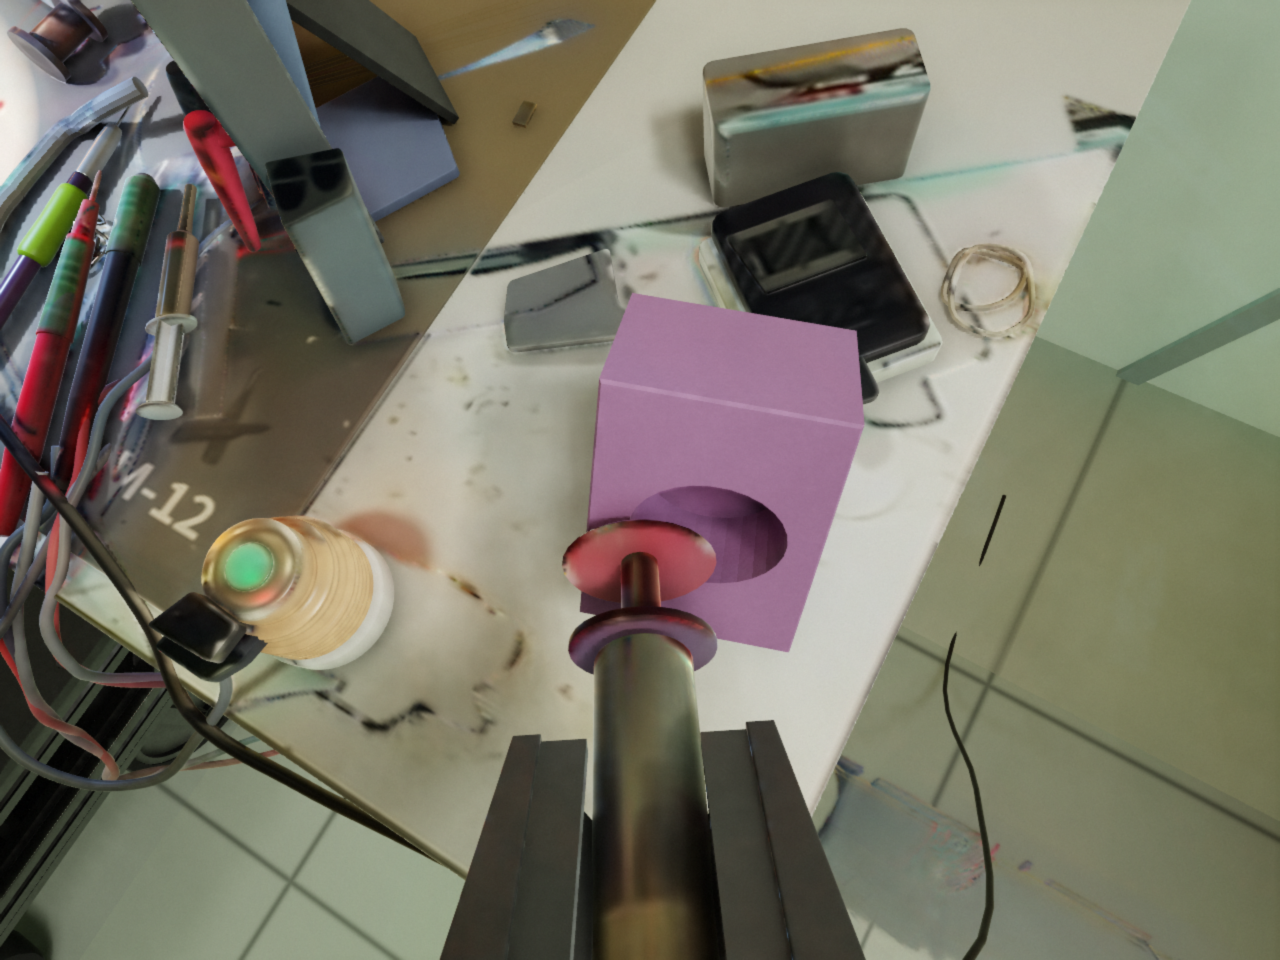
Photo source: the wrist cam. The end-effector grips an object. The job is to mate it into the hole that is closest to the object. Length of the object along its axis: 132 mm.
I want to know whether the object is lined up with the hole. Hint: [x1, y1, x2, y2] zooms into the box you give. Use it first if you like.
[320, 330, 950, 960]
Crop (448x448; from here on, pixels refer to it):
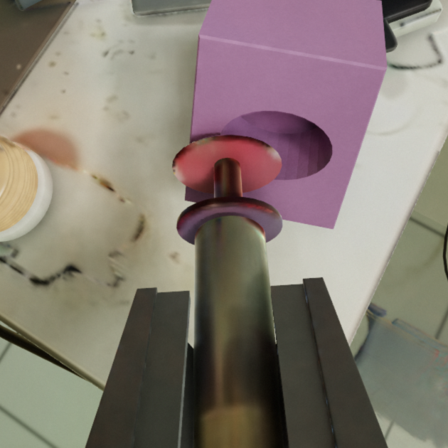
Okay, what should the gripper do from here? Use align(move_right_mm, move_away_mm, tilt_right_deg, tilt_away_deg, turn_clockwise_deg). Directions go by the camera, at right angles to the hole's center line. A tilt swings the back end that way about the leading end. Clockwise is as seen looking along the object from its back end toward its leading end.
align(13.8, -7.2, -12, -3, 0)
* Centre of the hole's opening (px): [275, 147]
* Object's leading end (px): [226, 161]
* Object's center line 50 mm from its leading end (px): [233, 308]
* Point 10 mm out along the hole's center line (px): [271, 169]
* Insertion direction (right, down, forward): [0.16, -0.61, 0.78]
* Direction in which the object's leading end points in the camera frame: [-0.03, -0.67, 0.74]
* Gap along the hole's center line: 2.9 mm
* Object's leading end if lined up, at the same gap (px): [274, 153]
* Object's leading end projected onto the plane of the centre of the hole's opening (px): [228, 154]
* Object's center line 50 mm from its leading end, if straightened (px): [194, 298]
